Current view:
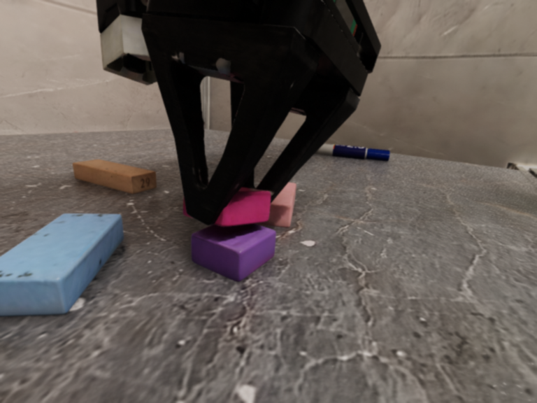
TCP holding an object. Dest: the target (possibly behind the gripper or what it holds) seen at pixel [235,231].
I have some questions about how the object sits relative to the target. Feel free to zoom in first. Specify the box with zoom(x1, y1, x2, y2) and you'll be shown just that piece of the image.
zoom(130, 140, 310, 320)
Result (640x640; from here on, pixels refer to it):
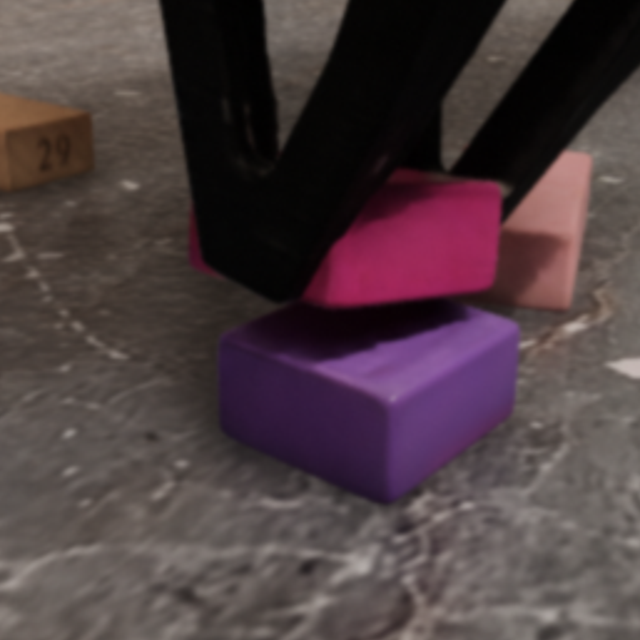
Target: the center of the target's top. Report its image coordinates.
[374, 326]
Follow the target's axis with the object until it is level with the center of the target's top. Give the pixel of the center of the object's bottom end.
[341, 313]
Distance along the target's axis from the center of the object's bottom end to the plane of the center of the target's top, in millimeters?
4.8 mm
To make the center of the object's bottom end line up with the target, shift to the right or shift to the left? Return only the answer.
right
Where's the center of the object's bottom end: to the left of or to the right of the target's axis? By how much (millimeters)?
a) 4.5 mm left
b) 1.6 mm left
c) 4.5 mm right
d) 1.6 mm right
a
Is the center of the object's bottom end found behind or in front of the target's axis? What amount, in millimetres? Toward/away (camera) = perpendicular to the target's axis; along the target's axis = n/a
behind, 4.1 mm
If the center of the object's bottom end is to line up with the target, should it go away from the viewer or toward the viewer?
toward
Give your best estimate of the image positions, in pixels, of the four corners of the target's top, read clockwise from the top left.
[213, 332], [360, 269], [524, 320], [392, 401]
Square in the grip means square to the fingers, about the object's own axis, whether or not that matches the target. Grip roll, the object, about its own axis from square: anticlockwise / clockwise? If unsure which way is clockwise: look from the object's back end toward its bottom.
clockwise
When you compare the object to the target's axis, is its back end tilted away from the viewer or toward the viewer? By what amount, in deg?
away, 12°
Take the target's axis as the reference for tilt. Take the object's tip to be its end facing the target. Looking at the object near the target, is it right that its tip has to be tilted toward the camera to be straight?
No
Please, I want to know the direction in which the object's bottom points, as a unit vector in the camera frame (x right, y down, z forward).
[-0.09, 0.99, 0.11]
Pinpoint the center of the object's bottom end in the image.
[342, 281]
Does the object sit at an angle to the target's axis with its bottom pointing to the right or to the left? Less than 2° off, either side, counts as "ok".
left
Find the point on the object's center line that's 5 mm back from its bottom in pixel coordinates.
[344, 245]
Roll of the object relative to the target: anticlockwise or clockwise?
clockwise
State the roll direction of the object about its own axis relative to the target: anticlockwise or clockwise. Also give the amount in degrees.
clockwise, 9°
